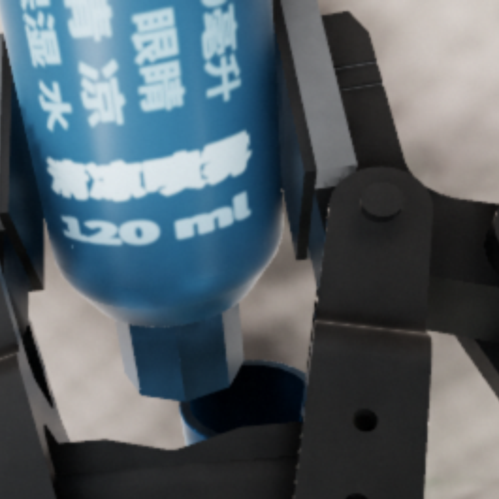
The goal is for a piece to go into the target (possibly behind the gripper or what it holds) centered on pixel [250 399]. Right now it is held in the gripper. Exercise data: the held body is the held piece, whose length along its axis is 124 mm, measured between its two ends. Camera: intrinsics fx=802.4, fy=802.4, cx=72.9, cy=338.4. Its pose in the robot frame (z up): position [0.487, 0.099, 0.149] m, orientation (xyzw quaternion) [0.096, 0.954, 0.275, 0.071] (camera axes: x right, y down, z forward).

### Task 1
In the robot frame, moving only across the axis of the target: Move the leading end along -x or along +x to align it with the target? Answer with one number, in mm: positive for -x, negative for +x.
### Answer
12.2
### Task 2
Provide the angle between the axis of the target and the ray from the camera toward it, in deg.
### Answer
52.8
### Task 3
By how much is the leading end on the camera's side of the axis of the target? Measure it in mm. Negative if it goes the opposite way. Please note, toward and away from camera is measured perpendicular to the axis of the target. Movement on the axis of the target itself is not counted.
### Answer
3.0
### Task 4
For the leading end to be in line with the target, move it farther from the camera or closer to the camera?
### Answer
Farther
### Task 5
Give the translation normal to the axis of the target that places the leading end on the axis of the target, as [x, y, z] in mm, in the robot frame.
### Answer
[-12.2, 0.8, -2.7]
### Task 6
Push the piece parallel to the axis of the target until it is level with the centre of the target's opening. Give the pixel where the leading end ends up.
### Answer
(188, 412)
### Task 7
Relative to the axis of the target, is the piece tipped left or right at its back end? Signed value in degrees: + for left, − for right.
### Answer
1.4
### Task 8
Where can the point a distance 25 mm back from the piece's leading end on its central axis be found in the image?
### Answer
(167, 248)
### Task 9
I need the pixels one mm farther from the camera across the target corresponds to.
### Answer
3.1
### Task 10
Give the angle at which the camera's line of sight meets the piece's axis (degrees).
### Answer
55.4
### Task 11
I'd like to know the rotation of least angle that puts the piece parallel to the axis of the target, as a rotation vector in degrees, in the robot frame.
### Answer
[0, 0, -1]
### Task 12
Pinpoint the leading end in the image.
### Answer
(183, 366)
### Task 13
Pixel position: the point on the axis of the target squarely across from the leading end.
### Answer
(247, 353)
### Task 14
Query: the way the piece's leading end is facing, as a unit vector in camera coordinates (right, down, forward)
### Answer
[0.18, 0.83, 0.52]
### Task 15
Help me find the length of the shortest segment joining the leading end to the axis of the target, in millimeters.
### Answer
12.5
